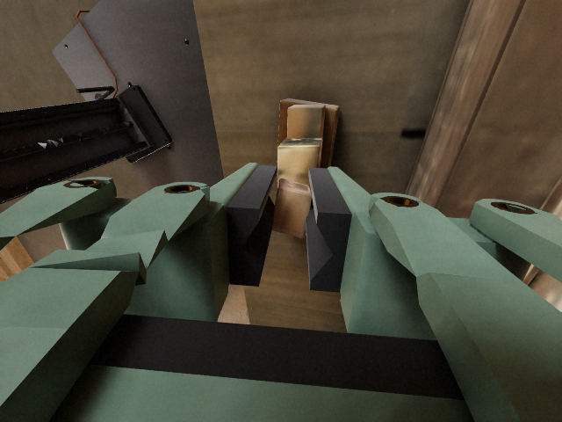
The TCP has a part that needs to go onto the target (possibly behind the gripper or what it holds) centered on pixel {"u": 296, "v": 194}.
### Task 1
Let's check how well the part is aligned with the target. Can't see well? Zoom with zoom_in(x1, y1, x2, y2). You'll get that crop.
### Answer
zoom_in(200, 80, 390, 270)
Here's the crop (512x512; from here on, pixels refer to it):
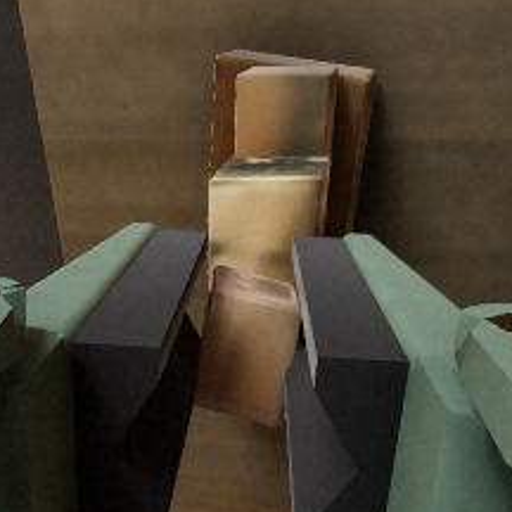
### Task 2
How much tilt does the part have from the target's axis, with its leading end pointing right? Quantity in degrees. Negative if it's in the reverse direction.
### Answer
-7
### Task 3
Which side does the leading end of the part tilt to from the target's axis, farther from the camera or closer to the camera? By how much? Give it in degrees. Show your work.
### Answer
Leading end at (248, 331)
10 mm back along its center line: (246, 355)
If it were straight, that would be at (234, 361)
The difference has a component of 9.8 px closer to the camera
At about 5.55 px/mm, that's 9.8 / 5.55 = 1.8 mm
Its tail end leans asin(1.8 / 10) = 10° that way, so its leading end points farther from the camera
Answer: 10 degrees farther
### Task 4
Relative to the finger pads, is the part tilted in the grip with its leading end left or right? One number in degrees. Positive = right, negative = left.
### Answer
0
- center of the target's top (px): (258, 308)
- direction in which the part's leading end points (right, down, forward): [0.07, -0.40, 0.92]
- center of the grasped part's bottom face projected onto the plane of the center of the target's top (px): (258, 308)
